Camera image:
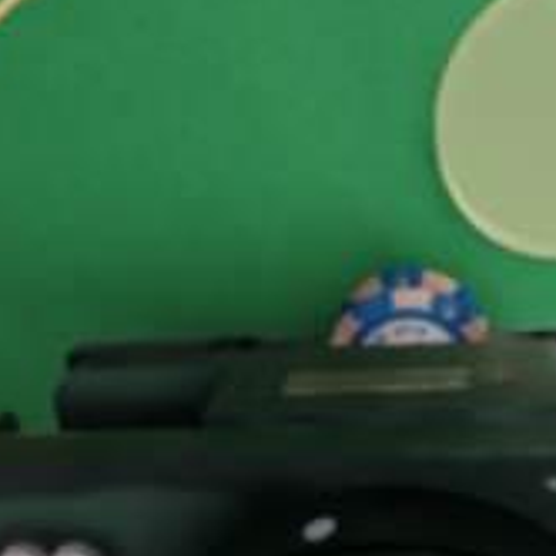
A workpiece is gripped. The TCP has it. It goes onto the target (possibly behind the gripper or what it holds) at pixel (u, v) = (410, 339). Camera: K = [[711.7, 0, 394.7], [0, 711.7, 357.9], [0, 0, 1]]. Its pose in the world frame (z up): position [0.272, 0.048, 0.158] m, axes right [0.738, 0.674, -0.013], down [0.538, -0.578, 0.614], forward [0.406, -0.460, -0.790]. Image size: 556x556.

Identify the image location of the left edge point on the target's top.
(335, 339)
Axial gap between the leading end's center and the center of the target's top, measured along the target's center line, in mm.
13.2 mm
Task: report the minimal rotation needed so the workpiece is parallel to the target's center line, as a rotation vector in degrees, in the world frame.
[5, 5, 0]
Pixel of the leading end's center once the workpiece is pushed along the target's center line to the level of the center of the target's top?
(409, 329)
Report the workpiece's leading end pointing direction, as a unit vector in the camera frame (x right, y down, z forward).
[0.03, -0.51, 0.86]
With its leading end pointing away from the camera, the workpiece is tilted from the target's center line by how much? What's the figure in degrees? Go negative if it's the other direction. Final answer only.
7
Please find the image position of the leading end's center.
(409, 360)
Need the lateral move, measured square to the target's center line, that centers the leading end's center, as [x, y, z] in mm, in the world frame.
[2.5, -2.2, 0.0]
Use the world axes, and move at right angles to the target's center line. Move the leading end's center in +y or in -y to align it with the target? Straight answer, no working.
-y
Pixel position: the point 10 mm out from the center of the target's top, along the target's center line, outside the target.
(410, 362)
